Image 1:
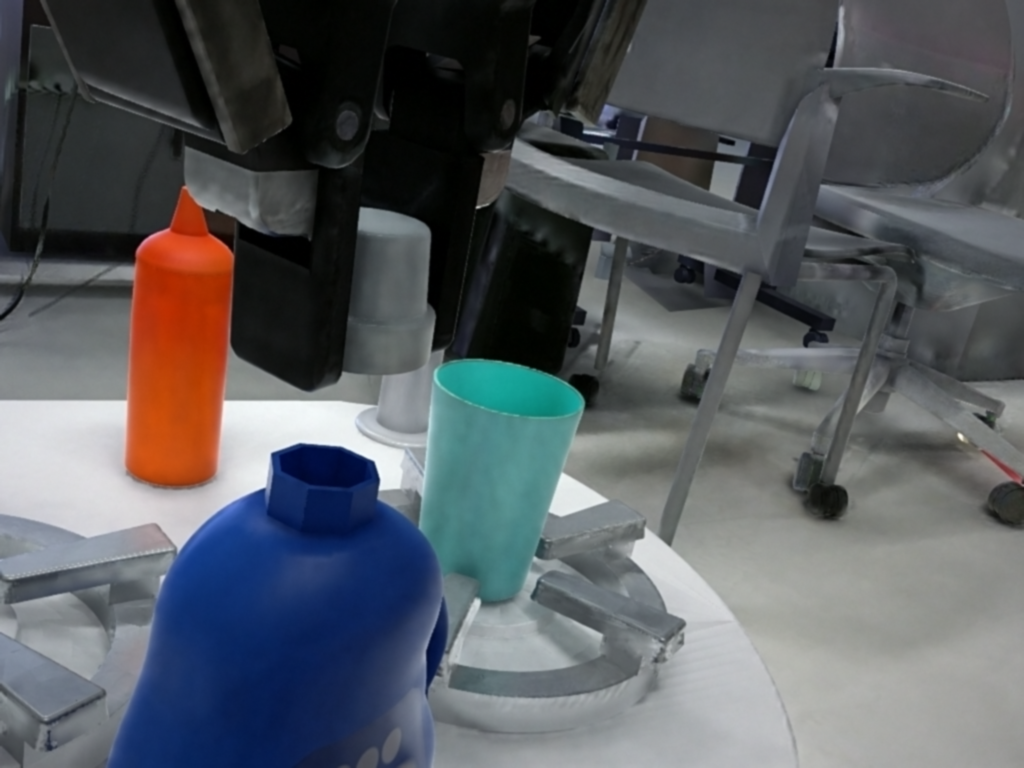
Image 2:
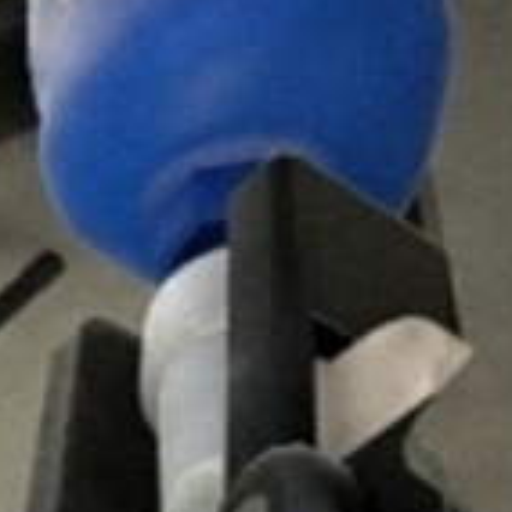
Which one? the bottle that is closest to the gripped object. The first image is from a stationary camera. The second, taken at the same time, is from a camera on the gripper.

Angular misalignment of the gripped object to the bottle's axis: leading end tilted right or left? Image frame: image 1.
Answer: Right
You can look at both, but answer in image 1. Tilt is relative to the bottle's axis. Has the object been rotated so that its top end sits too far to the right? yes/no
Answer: no
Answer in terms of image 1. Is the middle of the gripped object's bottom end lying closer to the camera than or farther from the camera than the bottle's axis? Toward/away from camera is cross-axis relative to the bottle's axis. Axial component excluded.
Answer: Farther
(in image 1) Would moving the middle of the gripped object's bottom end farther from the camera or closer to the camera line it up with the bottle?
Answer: Closer
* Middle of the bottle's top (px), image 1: (325, 466)
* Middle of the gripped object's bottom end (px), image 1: (359, 350)
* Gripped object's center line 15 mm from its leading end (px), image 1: (369, 268)
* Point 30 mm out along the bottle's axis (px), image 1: (350, 303)
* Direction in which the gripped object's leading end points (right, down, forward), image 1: [-0.17, 0.93, 0.34]
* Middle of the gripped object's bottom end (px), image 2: (273, 335)
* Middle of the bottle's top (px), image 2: (244, 273)
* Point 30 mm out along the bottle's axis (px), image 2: (250, 478)
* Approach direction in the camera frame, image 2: [-0.06, -0.70, 0.71]
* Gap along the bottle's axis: 19.1 mm
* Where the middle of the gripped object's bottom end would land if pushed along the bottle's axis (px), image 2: (267, 212)
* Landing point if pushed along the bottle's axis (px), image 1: (343, 448)
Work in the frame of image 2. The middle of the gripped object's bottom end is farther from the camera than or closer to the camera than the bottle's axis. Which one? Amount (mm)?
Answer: 8.6 mm closer
